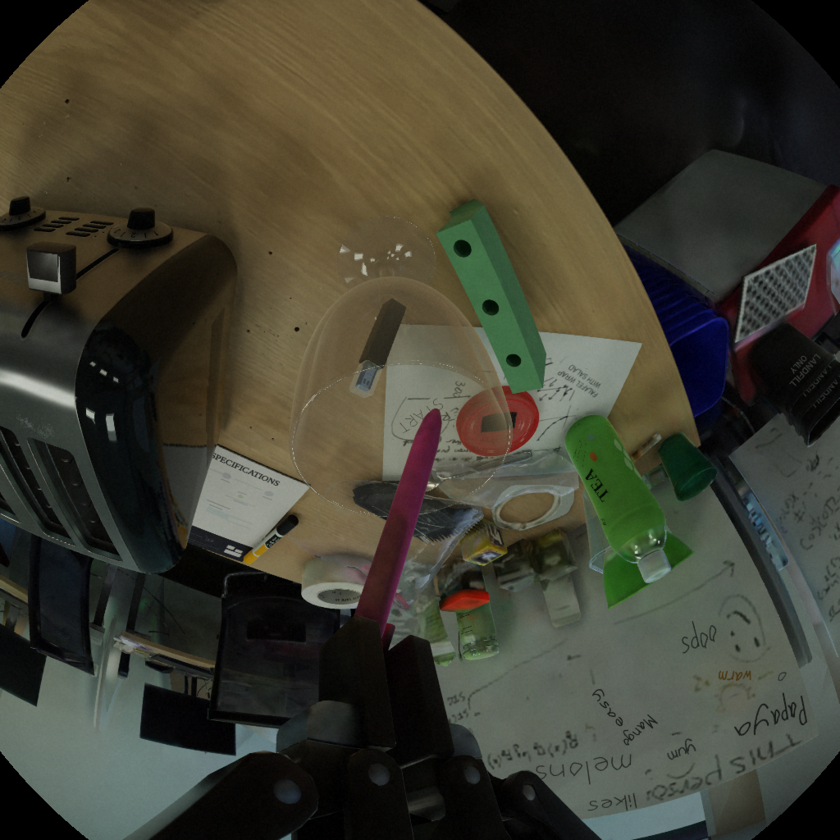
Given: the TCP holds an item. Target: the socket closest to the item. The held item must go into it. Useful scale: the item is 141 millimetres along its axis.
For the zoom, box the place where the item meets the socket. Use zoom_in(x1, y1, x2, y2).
zoom_in(290, 240, 560, 510)
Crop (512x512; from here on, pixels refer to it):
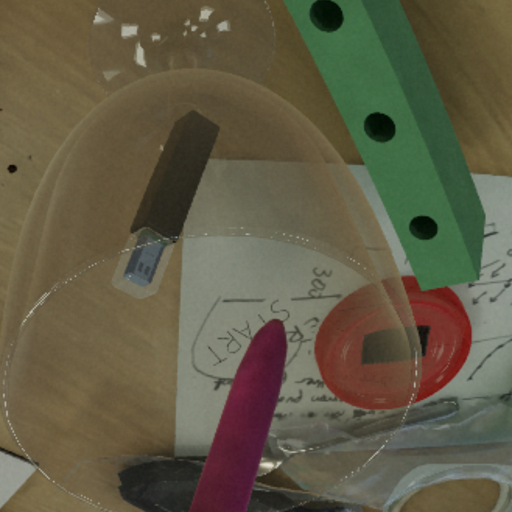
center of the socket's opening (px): [379, 127]
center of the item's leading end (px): [277, 320]
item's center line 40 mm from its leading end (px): [230, 474]
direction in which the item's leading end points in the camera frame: [0.25, -0.73, 0.64]
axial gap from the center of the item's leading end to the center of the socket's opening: 0.1120 m
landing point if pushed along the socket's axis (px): [369, 105]

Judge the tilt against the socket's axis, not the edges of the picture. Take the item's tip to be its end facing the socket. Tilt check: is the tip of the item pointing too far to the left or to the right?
left

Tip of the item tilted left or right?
Left

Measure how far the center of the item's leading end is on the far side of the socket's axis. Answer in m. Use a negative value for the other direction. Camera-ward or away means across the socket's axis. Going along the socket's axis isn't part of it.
-0.0066

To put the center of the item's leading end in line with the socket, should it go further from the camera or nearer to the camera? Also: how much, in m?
further, 0.0066 m

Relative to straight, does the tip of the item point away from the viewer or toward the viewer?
toward

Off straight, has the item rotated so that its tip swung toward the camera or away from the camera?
Toward the camera
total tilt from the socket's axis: 5°
